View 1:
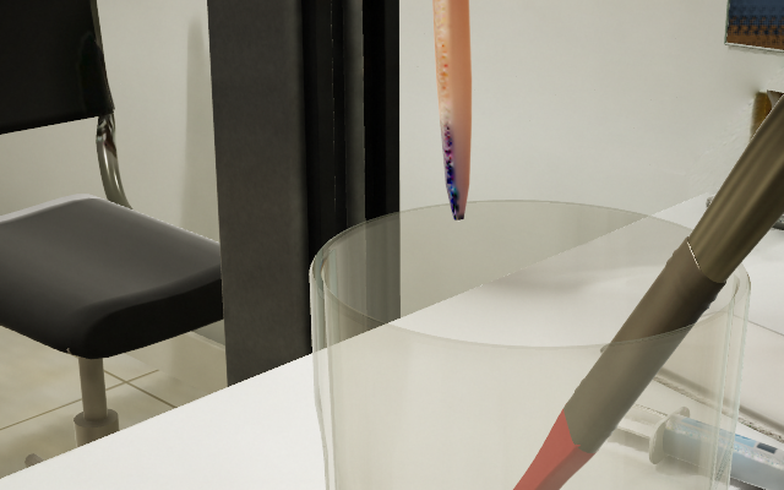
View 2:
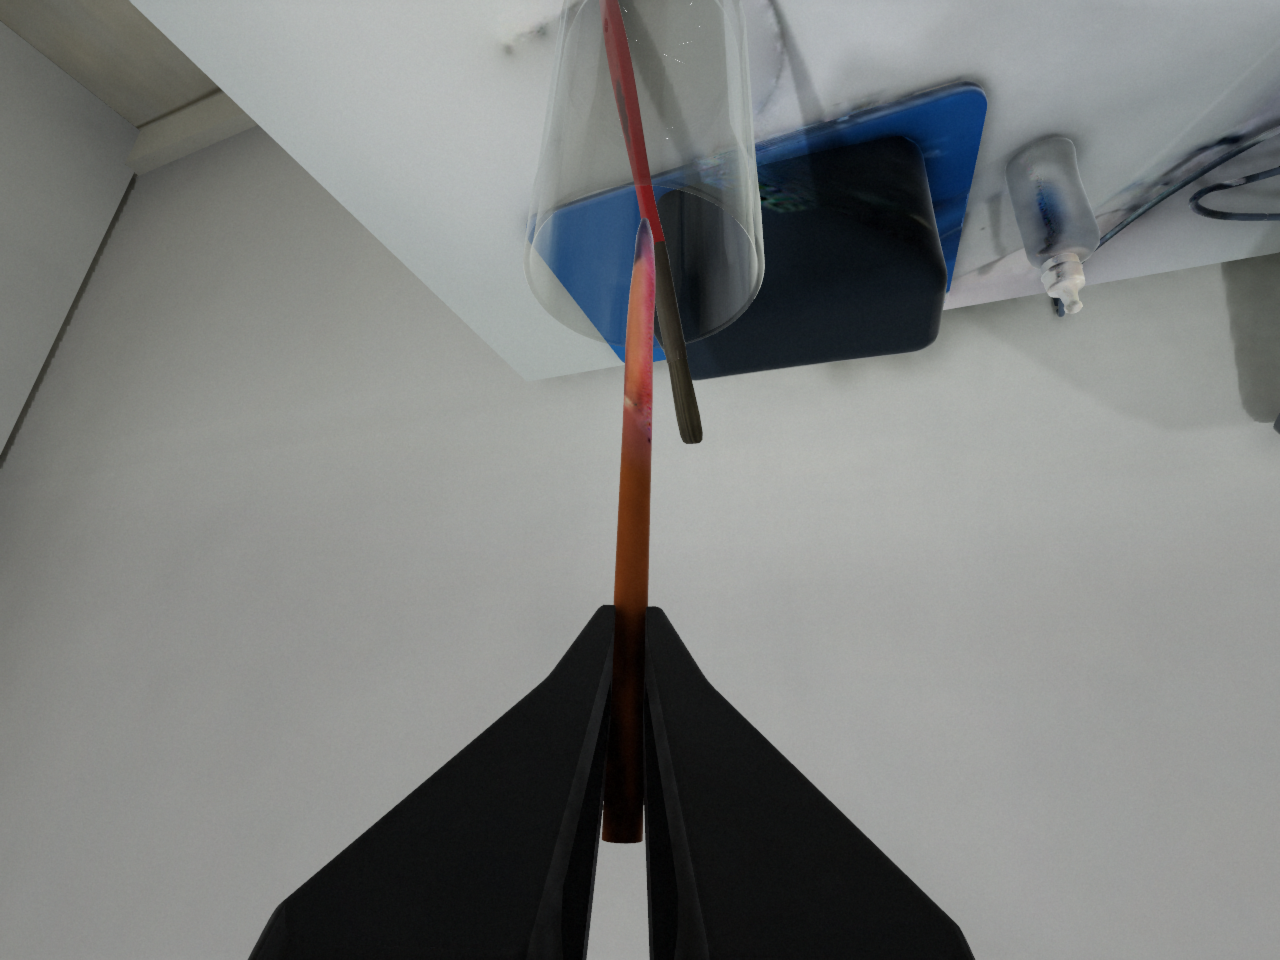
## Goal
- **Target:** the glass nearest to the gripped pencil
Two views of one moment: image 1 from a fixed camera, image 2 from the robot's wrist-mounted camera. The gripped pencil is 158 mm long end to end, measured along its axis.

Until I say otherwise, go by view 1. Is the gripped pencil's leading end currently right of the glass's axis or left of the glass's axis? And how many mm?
left, 13.8 mm
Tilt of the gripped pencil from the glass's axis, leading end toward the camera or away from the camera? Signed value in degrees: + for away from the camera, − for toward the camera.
-4
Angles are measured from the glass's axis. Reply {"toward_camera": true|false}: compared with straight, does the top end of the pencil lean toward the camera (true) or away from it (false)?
{"toward_camera": false}
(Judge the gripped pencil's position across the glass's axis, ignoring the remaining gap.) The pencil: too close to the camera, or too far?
Too far
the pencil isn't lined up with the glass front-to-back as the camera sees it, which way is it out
back, away from the camera
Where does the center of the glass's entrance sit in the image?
(526, 263)
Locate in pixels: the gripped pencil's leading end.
(458, 221)
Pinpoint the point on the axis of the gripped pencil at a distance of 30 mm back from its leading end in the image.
(454, 78)
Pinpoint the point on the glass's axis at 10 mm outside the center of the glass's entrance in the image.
(528, 213)
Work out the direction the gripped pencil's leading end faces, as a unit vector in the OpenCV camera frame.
[0.04, 0.97, 0.25]
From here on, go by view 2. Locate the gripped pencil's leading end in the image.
(644, 219)
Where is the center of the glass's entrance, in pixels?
(643, 281)
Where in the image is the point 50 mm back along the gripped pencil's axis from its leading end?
(639, 353)
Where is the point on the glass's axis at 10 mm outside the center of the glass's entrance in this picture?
(642, 305)
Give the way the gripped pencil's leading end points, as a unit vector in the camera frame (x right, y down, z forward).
[0.03, -0.91, 0.42]
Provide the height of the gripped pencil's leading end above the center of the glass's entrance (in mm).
0.3 mm
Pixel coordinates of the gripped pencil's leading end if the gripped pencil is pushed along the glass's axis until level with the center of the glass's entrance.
(644, 218)
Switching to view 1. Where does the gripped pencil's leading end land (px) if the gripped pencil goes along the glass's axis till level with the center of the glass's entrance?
(458, 222)
